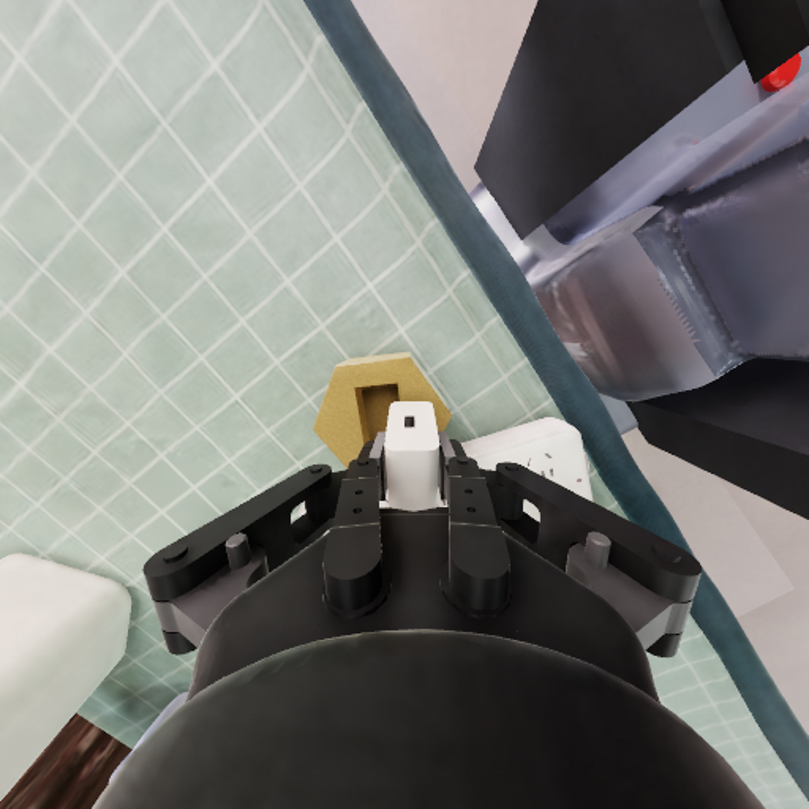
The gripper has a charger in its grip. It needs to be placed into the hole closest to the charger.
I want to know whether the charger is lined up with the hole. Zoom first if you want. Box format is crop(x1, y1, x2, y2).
crop(280, 330, 490, 540)
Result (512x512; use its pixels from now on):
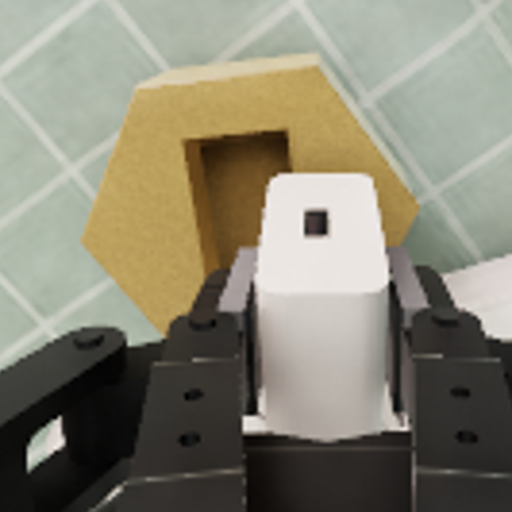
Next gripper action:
Swing the charger's rear end 2° to the left and 11° toward the viewer, pivoting on its leading end. Roll it 5° anticlockwise, as seen from its rear end. Move the charger 21 mm to the left and 3 mm toward the viewer. Then guide it straight in.
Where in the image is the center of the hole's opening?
x=247, y=225
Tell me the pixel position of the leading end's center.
x=321, y=255
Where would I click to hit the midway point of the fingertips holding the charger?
x=323, y=296
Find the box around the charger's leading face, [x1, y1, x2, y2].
[277, 172, 364, 327]
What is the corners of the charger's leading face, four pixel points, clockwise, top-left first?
x=277, y=174, x=364, y=172, x=361, y=327, x=284, y=327
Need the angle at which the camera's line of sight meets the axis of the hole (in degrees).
21°
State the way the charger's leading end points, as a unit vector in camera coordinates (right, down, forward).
[0.02, -0.45, 0.89]
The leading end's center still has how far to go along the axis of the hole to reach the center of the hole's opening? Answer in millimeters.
Hard to tell from this far: roughly 0 to 18 mm. A closer look would settle it.
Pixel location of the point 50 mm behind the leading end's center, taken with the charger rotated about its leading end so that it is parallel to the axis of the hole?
x=321, y=353
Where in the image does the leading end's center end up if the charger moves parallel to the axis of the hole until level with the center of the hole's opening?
x=321, y=246
